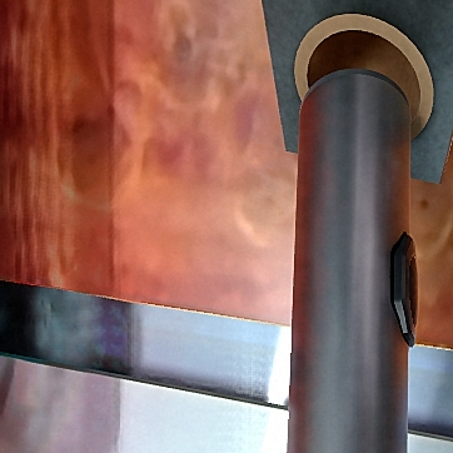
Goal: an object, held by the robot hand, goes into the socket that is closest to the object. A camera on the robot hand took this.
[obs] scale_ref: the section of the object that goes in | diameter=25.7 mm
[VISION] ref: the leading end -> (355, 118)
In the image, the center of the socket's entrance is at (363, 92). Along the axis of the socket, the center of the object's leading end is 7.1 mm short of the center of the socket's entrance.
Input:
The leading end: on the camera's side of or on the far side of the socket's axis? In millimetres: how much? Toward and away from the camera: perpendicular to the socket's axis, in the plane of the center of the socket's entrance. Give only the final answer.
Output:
0.3 mm to the far side
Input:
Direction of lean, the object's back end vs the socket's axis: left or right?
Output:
Right
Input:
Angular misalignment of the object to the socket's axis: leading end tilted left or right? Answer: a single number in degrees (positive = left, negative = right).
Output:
13.4
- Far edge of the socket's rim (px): (350, 136)
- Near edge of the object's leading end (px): (369, 68)
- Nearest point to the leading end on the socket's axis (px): (355, 117)
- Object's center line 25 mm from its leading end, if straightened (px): (327, 212)
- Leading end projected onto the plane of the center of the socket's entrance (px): (362, 93)
